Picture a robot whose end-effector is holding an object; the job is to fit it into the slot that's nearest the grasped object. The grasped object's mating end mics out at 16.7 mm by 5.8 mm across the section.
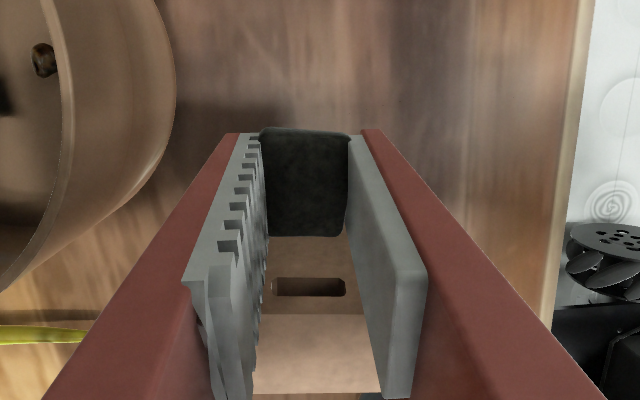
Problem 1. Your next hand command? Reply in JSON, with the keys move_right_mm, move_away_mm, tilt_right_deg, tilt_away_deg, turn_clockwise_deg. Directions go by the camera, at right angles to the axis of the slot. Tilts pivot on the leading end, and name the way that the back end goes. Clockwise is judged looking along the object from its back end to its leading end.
{"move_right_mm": 1.8, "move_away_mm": 4.2, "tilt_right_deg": -1, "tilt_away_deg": -1, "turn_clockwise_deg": 0}
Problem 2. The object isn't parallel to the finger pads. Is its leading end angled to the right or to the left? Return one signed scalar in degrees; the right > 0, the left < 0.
-4
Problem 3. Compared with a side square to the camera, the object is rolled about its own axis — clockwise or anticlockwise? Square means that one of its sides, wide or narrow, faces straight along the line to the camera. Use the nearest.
anticlockwise
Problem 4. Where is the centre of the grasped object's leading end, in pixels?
[302, 234]
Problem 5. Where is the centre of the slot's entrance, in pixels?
[308, 286]
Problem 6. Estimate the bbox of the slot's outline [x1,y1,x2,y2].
[270, 277, 347, 296]
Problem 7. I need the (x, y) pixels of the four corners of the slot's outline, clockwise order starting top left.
[271, 277], [344, 277], [347, 296], [270, 296]
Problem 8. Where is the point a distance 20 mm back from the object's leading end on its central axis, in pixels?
[307, 138]
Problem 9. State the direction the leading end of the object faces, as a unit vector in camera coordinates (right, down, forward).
[-0.07, 0.89, 0.46]
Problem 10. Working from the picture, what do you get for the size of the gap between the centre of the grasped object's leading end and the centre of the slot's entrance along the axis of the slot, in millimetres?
17.2 mm
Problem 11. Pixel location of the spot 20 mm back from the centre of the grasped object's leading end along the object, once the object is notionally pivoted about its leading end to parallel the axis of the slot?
[306, 139]
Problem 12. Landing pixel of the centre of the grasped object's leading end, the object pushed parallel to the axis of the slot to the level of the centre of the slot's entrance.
[300, 299]
